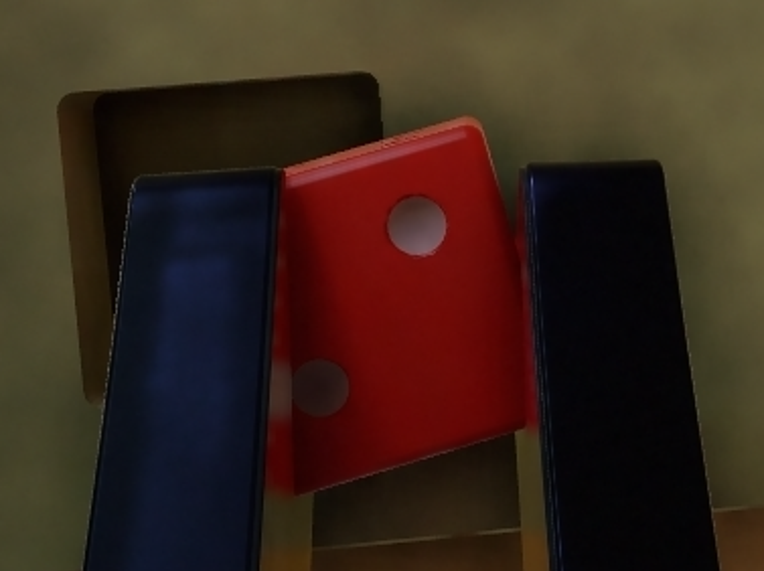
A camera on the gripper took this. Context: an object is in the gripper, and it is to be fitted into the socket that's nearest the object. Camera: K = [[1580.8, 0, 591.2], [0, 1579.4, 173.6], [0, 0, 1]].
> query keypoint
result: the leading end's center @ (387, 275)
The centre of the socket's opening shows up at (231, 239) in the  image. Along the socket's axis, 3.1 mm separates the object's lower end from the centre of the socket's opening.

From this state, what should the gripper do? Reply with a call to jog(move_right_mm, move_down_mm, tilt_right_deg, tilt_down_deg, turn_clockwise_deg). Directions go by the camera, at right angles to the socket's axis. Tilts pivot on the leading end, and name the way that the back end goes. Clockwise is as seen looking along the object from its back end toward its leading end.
jog(-9.5, -1.9, 0, -1, 12)
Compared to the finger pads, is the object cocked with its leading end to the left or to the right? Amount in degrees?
1° right
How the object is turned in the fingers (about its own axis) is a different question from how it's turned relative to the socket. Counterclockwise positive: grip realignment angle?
-15°
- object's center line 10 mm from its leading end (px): (378, 300)
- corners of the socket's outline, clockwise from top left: (55, 93), (377, 69), (403, 381), (85, 410)
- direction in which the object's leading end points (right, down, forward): [-0.08, -0.06, 0.99]
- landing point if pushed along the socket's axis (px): (390, 269)
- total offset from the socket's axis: 9.7 mm
